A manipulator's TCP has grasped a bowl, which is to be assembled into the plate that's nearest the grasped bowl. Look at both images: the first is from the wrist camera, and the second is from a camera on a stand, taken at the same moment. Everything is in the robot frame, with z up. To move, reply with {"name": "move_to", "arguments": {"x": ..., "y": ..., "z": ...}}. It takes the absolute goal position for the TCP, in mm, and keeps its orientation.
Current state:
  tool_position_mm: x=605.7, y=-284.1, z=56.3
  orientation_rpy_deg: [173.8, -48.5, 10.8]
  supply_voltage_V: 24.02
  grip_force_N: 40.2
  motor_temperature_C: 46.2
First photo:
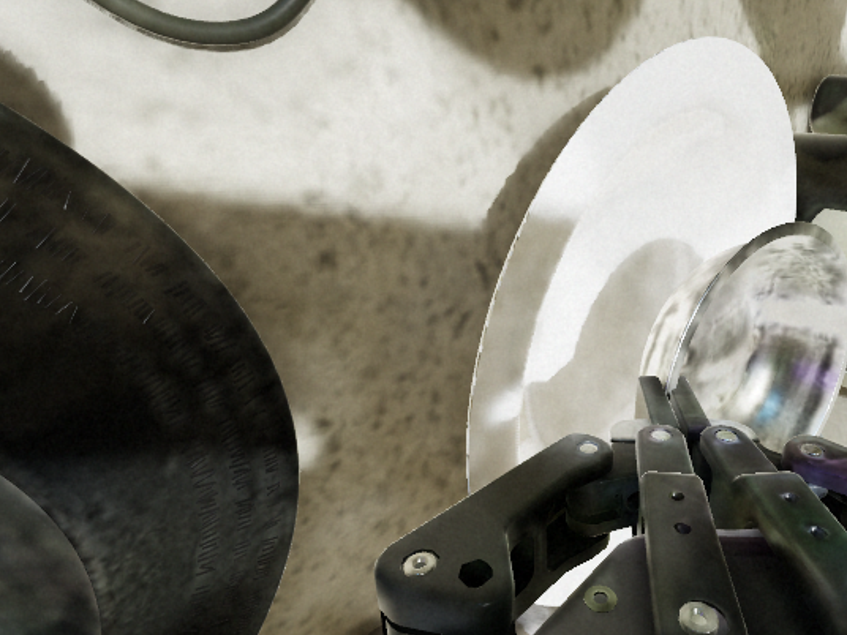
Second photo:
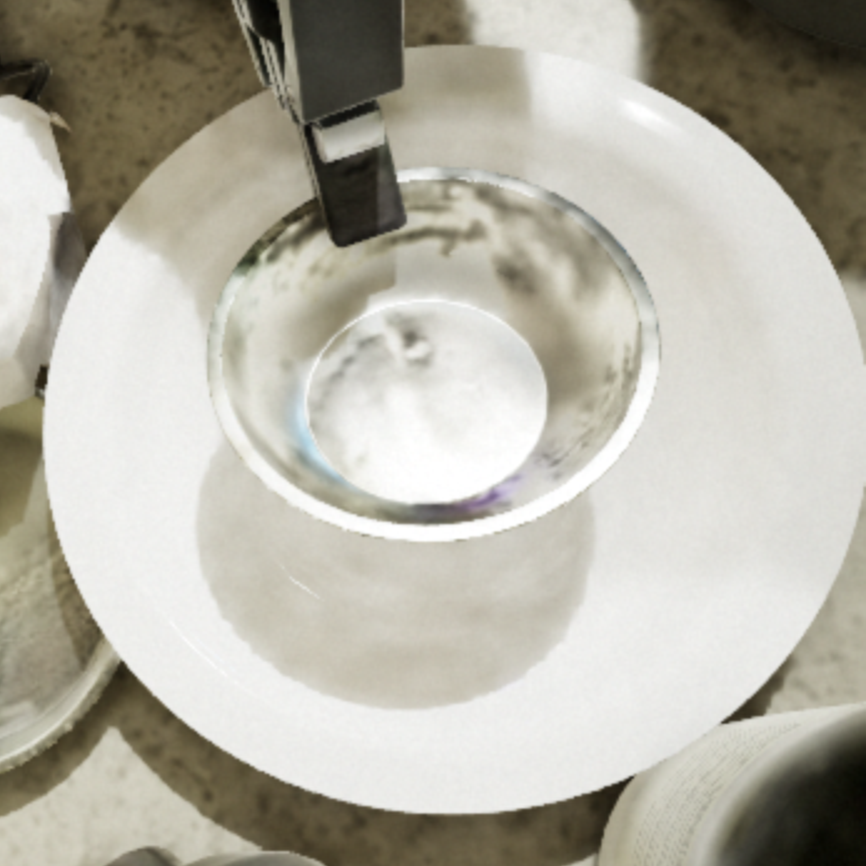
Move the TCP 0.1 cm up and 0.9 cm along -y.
{"name": "move_to", "arguments": {"x": 605.7, "y": -293.1, "z": 57.3}}
